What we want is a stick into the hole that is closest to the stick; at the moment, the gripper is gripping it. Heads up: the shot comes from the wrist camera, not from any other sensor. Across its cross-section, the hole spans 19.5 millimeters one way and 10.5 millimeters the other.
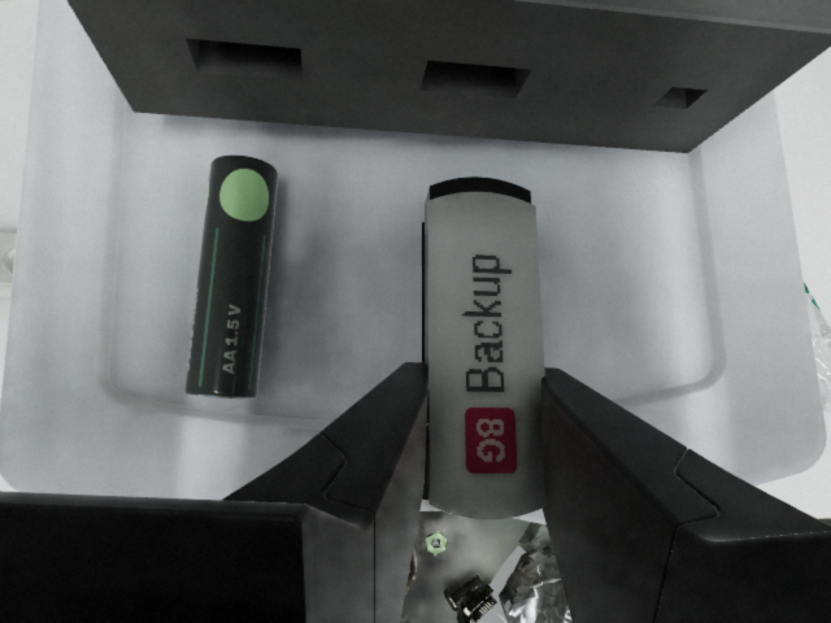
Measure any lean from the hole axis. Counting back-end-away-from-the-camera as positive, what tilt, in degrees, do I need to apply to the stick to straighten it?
5.4 degrees

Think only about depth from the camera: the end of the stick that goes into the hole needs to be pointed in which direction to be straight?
Toward the camera

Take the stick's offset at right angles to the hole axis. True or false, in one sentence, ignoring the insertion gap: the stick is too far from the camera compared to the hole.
False, it is not too far from the camera.

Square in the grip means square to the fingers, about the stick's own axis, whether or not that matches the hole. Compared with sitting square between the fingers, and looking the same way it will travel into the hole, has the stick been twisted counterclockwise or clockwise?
clockwise
